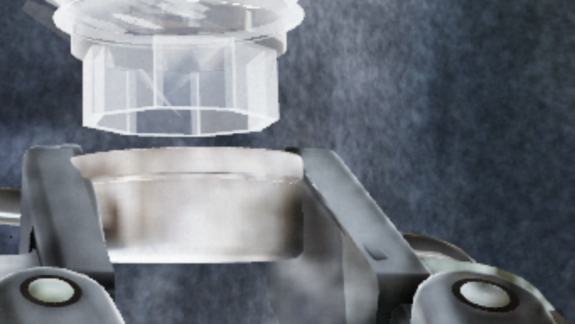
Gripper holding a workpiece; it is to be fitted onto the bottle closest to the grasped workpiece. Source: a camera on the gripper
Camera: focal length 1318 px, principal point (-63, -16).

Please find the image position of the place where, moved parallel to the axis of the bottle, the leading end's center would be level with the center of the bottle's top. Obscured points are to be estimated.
(181, 131)

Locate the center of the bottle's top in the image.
(178, 122)

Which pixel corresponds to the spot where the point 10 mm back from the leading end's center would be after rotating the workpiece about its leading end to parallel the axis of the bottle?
(183, 243)

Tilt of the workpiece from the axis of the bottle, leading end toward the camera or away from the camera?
toward

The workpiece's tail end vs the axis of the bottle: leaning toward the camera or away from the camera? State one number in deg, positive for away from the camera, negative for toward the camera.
2

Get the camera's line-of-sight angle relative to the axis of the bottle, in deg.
81°

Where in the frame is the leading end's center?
(182, 160)

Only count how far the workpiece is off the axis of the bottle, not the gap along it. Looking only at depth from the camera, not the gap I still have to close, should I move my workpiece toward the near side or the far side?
Toward the near side.

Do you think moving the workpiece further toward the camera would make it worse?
No

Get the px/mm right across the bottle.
8.6

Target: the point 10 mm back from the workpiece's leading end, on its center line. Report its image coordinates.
(185, 243)

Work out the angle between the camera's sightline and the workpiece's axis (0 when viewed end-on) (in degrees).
84°

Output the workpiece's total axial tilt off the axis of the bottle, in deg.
2°
